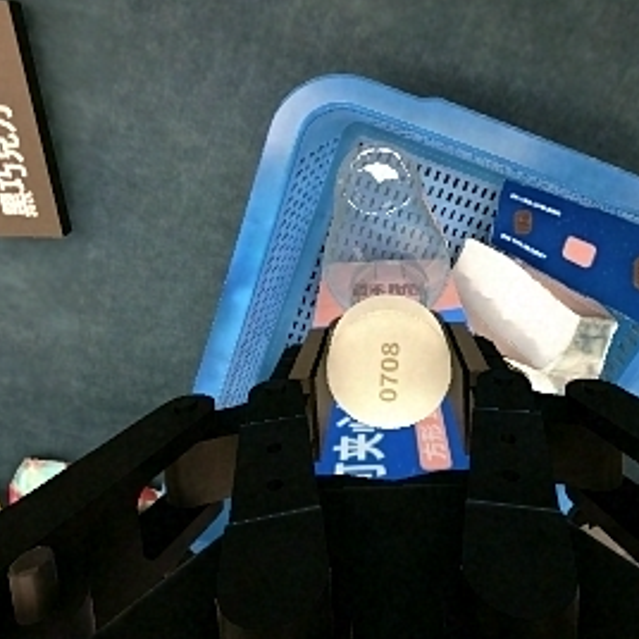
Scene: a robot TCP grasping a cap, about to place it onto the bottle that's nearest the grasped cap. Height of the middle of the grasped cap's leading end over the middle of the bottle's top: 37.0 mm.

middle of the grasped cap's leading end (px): x=388, y=347
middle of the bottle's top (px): x=390, y=308
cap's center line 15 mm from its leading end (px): x=389, y=370
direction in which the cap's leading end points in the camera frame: [0.00, -0.16, 0.99]
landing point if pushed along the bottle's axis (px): x=383, y=287
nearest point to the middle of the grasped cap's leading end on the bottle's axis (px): x=396, y=371
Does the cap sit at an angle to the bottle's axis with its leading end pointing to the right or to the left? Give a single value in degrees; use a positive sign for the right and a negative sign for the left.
0
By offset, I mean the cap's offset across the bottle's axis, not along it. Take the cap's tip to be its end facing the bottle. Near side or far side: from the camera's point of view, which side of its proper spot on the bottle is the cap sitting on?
Near side
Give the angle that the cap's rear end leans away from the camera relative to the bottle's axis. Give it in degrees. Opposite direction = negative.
-13
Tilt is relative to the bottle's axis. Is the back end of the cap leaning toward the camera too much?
Yes
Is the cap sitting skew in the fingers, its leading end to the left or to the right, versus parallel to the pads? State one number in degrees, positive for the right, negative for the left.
0
